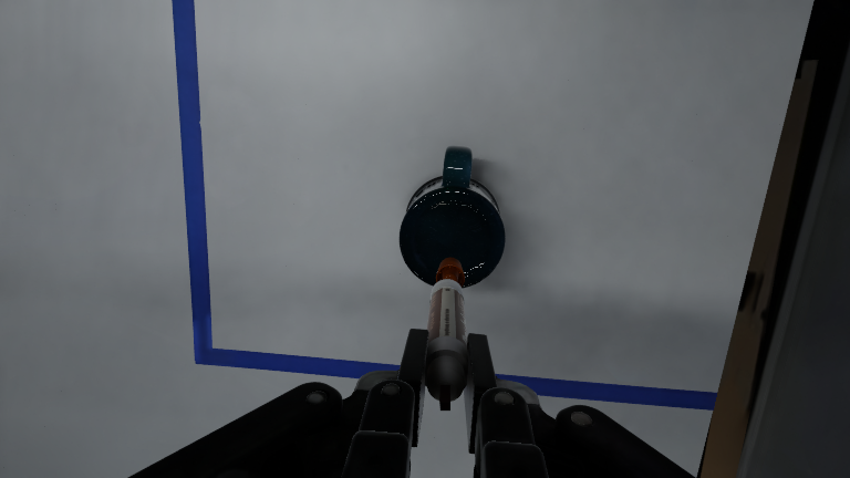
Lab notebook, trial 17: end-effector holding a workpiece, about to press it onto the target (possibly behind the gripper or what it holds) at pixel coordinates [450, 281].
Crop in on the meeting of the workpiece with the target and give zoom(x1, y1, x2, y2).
zoom(370, 240, 490, 360)
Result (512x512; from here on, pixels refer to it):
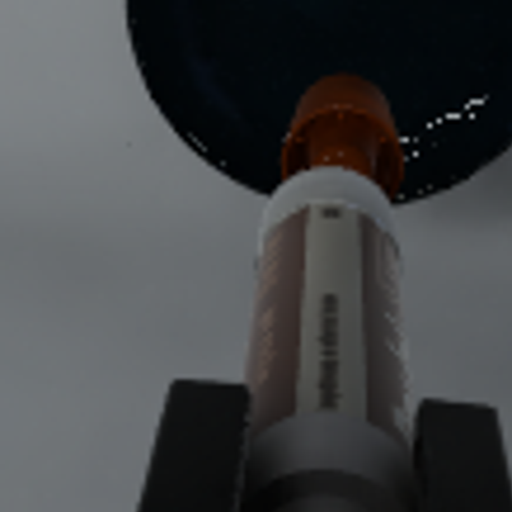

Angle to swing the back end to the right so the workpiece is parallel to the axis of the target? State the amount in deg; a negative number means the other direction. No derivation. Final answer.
0

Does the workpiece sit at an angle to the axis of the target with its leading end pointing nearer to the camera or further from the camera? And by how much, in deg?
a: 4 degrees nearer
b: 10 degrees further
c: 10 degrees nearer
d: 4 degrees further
d
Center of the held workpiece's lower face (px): (329, 232)
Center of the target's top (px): (342, 177)
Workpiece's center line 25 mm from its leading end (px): (328, 295)
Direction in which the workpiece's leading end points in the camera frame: [0.06, -0.16, 0.99]
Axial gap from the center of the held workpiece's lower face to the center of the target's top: 23.3 mm
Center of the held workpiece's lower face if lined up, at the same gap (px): (341, 236)
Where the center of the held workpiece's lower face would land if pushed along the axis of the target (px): (330, 174)
